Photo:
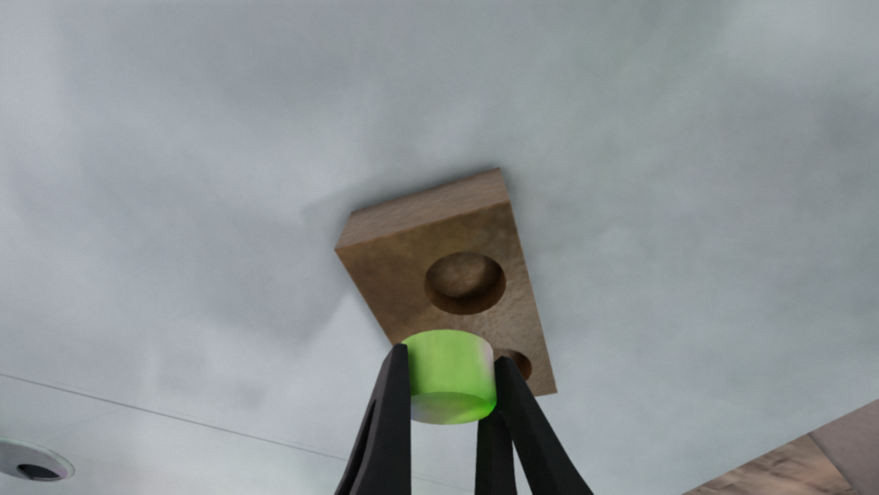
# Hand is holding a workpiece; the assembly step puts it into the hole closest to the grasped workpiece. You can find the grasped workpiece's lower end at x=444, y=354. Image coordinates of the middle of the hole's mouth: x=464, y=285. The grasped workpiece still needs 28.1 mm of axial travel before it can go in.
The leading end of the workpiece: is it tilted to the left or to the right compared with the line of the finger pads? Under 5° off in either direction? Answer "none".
none
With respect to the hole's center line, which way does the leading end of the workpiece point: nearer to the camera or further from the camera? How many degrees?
13° nearer
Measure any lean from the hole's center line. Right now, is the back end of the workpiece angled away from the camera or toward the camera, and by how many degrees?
Away from the camera, 13 degrees
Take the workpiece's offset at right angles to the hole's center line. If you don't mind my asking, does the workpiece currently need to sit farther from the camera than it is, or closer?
closer
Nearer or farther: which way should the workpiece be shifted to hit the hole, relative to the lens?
Nearer
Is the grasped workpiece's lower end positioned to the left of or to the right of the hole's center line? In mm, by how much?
7.5 mm left
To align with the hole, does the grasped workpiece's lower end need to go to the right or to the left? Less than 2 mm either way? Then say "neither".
Right
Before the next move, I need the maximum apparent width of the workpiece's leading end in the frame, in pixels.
96
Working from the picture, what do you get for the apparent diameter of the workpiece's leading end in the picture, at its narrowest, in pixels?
44
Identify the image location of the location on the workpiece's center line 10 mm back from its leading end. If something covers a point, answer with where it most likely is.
x=444, y=385
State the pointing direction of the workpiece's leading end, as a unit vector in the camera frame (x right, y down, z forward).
[0.01, -0.73, 0.68]
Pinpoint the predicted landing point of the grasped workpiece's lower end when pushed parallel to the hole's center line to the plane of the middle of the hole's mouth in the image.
x=445, y=294
